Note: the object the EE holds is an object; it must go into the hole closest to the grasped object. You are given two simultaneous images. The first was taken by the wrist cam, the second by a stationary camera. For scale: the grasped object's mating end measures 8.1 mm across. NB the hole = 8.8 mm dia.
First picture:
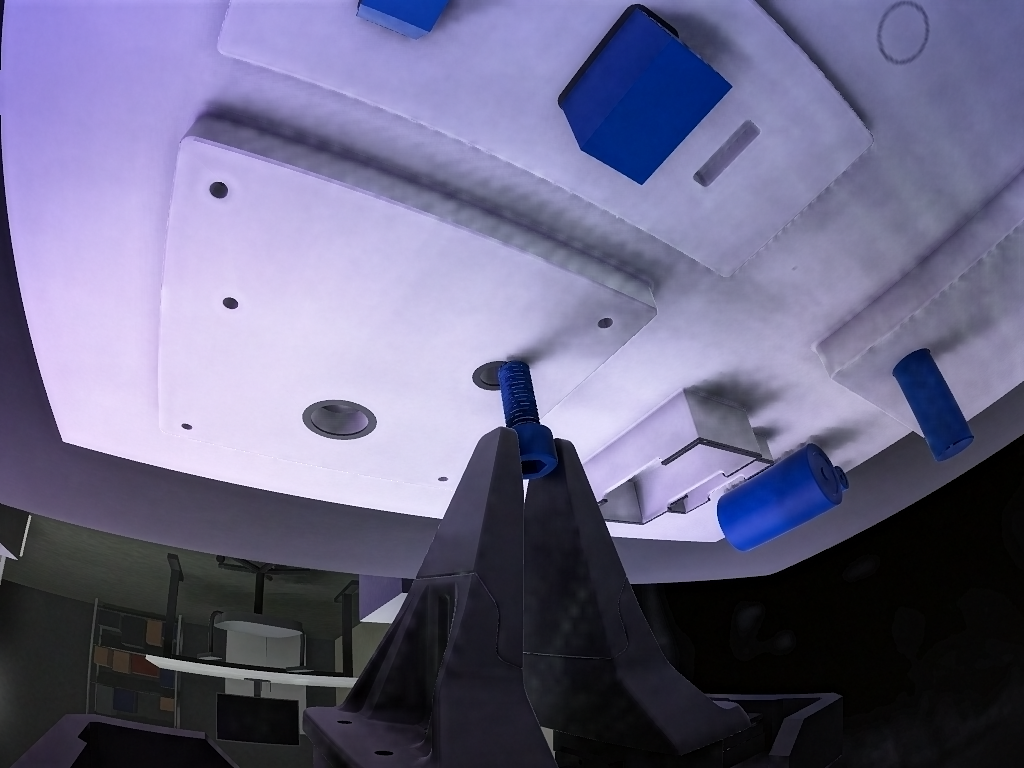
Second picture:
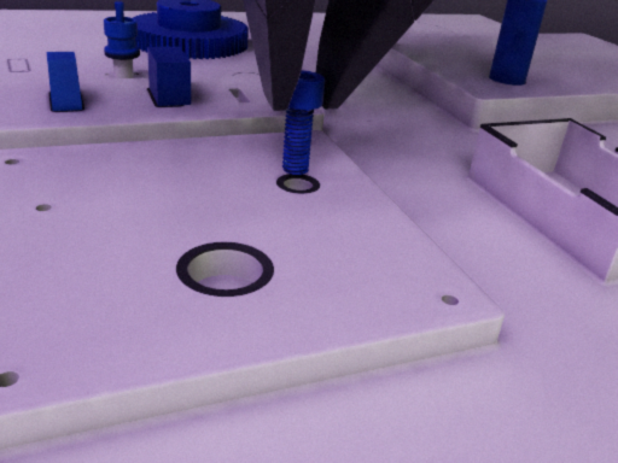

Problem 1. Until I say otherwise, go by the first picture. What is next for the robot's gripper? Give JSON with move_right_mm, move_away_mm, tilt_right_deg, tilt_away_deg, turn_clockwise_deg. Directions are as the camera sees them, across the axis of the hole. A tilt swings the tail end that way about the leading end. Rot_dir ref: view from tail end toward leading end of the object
{"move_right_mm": -4.5, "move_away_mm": 4.3, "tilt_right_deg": -2, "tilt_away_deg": 2, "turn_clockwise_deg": 0}
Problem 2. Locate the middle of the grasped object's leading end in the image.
[513, 369]
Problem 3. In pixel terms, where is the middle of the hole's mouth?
[496, 376]
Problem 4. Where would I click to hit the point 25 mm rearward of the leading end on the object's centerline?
[528, 454]
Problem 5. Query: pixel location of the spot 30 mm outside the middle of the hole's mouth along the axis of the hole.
[508, 480]
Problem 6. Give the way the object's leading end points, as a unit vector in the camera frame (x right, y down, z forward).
[-0.13, -0.79, 0.60]
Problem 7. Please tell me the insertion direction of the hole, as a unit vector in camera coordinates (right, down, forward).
[-0.11, -0.81, 0.58]
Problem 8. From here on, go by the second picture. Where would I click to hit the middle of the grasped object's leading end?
[295, 169]
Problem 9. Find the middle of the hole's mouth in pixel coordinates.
[298, 183]
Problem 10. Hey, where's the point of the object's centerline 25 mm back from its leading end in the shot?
[301, 87]
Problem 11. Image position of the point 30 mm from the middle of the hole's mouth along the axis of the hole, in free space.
[307, 83]
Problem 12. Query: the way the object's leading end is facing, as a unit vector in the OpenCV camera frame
[-0.08, 0.88, 0.47]
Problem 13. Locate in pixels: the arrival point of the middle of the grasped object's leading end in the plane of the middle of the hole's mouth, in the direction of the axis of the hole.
[294, 174]
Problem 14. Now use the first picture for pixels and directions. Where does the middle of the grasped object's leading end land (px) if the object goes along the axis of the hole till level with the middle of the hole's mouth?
[512, 364]
